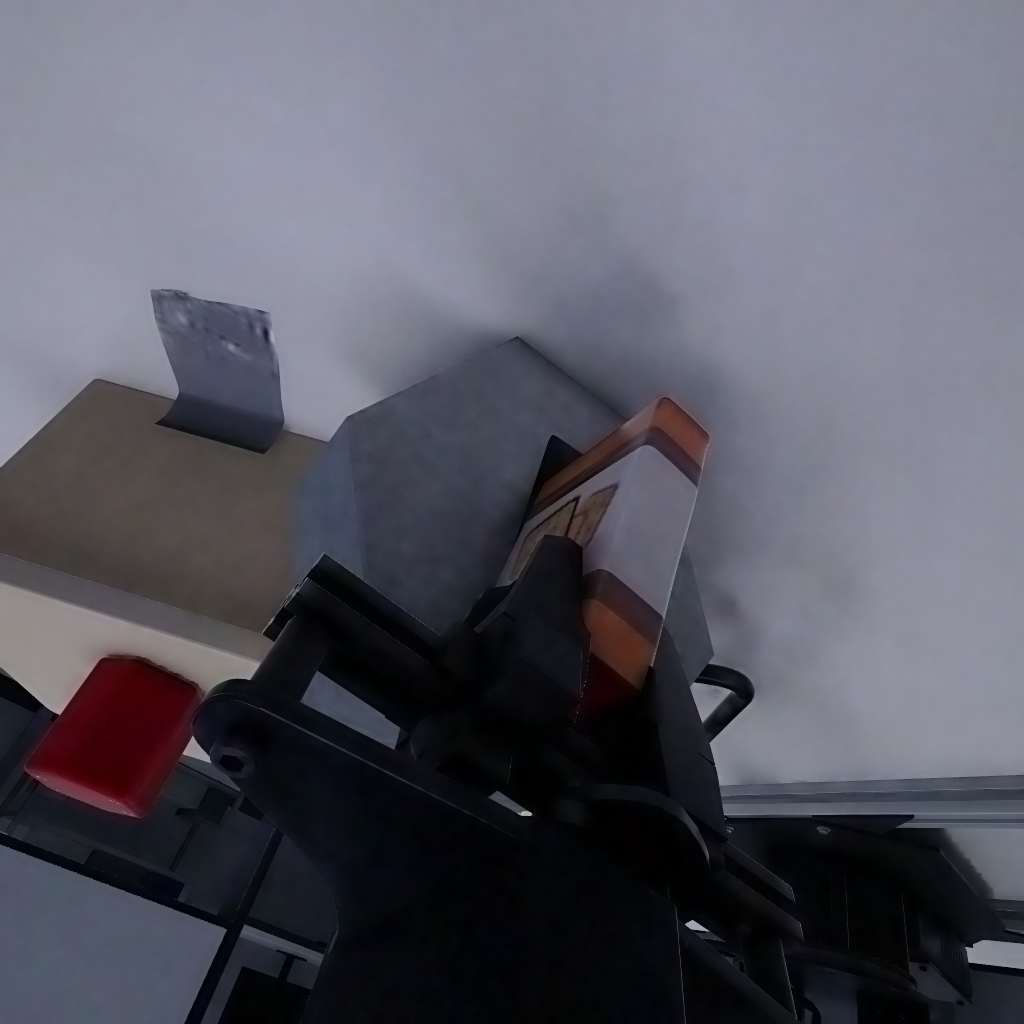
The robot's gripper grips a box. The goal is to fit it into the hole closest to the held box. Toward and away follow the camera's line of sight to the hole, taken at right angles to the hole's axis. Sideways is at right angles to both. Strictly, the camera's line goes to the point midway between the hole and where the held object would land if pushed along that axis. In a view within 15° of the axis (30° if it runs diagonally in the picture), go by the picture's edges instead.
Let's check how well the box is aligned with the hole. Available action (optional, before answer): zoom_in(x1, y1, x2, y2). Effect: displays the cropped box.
zoom_in(180, 330, 810, 960)
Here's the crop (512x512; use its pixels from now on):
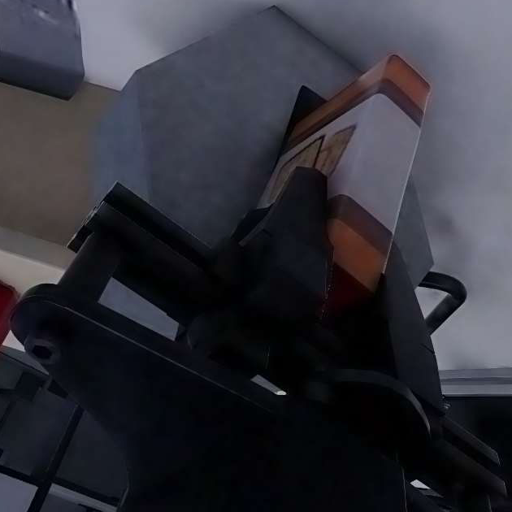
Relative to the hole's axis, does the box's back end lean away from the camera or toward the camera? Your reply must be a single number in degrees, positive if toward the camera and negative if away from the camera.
0
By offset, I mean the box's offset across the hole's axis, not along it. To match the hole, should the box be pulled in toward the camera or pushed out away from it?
Pushed out
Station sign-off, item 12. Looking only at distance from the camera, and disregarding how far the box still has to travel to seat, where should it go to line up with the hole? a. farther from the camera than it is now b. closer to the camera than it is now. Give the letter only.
a
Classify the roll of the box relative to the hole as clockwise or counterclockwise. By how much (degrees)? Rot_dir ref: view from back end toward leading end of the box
Clockwise, 6 degrees
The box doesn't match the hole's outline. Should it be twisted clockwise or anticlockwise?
anticlockwise
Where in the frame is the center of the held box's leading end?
(277, 217)
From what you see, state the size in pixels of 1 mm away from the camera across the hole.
2.1
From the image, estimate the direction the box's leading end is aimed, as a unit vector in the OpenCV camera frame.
[-0.55, 0.41, 0.73]
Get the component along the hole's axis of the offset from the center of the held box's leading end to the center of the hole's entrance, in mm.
1 mm
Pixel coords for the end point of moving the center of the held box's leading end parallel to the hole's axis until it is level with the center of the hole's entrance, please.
(276, 218)
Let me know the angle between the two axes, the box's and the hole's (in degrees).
1 degree
